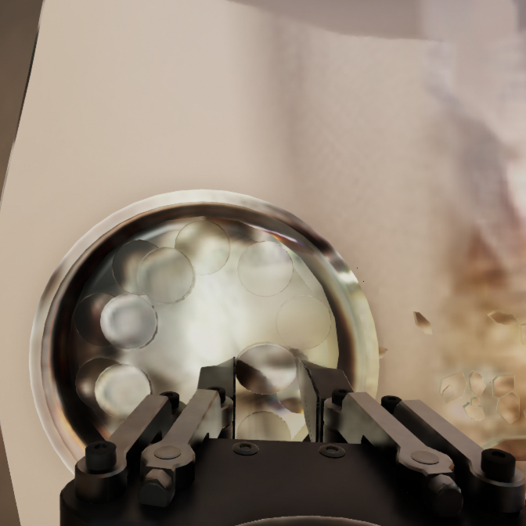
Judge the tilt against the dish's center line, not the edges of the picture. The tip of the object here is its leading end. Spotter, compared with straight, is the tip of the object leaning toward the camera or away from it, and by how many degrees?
Toward the camera, 21°
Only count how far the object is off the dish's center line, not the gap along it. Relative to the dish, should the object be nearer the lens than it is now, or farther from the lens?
Farther
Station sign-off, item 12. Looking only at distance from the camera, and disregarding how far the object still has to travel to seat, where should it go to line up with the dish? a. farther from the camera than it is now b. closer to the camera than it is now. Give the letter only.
a
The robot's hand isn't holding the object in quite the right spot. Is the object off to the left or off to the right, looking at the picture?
It's off to the right.
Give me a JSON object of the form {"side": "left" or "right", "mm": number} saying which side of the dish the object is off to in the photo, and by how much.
{"side": "right", "mm": 25.8}
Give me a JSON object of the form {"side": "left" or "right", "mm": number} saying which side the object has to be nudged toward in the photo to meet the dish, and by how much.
{"side": "left", "mm": 25.8}
